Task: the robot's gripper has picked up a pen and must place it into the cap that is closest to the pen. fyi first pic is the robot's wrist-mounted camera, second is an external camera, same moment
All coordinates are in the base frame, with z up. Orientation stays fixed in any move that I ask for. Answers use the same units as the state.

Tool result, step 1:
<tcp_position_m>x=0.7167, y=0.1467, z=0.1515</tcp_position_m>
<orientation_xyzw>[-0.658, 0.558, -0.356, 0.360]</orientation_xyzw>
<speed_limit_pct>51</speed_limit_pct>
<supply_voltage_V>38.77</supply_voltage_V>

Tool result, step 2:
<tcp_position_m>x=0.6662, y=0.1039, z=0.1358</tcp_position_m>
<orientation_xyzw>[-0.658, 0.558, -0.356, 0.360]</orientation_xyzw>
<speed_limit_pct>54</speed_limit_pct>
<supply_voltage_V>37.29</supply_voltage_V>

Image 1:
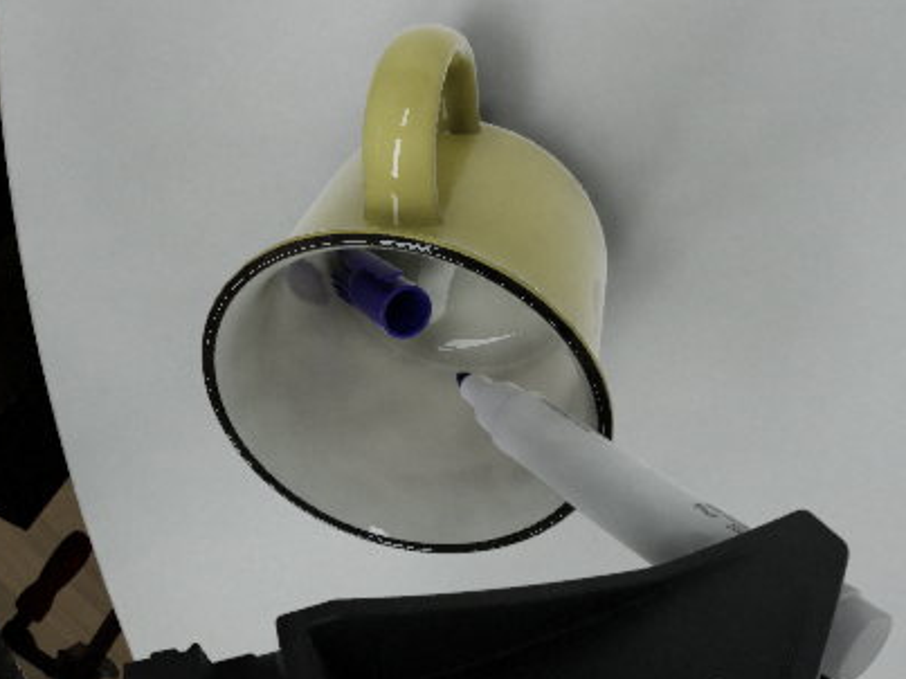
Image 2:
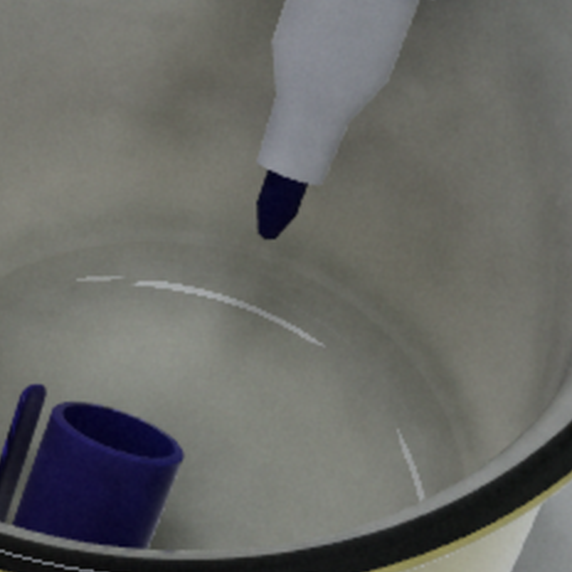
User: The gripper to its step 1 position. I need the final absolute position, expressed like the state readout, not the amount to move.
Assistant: x=0.7167, y=0.1467, z=0.1515
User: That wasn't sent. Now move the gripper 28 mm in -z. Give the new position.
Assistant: x=0.6662, y=0.1039, z=0.1078
